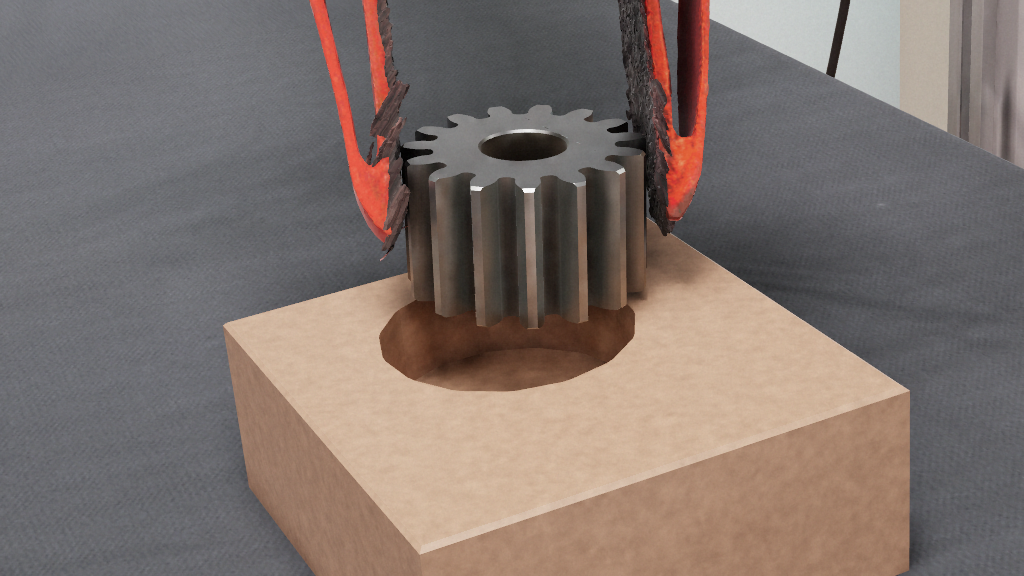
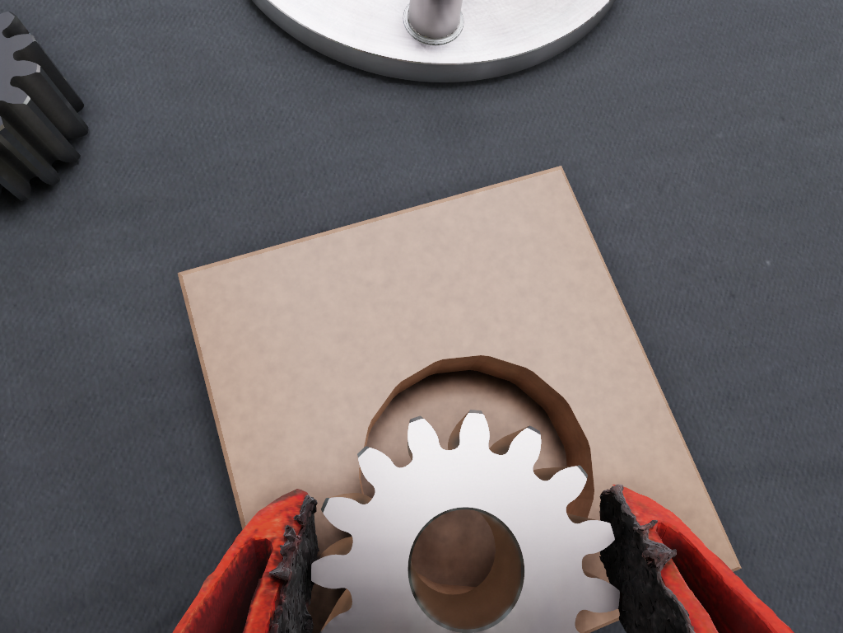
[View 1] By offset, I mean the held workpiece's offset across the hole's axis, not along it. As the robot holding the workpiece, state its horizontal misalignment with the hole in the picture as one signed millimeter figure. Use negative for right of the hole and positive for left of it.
-4.4 mm
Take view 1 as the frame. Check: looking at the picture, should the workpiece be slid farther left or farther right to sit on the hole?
Farther left
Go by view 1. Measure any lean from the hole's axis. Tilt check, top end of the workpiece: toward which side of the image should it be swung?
Left
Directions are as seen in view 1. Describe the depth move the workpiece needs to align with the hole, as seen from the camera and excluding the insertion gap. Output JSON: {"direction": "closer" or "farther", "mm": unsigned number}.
{"direction": "closer", "mm": 13.4}
